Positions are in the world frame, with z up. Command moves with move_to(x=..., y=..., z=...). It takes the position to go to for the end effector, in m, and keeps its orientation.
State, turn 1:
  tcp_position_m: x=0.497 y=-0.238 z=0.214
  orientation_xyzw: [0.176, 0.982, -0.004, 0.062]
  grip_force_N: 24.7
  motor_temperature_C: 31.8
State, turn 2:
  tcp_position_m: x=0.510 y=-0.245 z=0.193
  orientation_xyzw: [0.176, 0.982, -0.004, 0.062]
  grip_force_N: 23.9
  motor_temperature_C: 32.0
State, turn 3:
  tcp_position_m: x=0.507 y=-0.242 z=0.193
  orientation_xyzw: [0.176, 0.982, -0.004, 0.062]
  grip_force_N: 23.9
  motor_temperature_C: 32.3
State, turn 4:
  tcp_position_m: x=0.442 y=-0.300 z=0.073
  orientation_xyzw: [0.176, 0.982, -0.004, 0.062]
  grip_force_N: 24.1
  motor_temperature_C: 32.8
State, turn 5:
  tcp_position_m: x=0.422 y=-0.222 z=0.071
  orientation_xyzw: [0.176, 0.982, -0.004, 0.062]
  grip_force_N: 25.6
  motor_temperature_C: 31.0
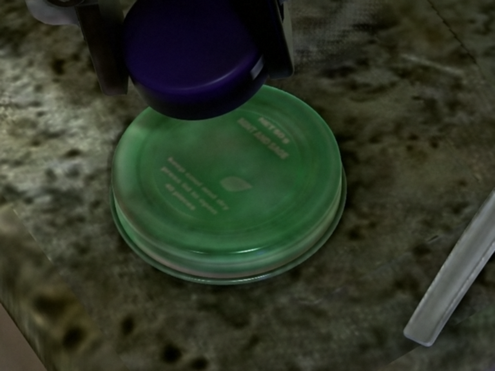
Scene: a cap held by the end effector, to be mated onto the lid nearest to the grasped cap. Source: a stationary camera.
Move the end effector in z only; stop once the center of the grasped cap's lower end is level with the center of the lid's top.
move_to(x=0.422, y=-0.222, z=0.015)
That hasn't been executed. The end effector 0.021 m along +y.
move_to(x=0.422, y=-0.201, z=0.071)
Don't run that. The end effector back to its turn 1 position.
move_to(x=0.497, y=-0.238, z=0.214)
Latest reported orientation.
[0.176, 0.982, -0.004, 0.062]
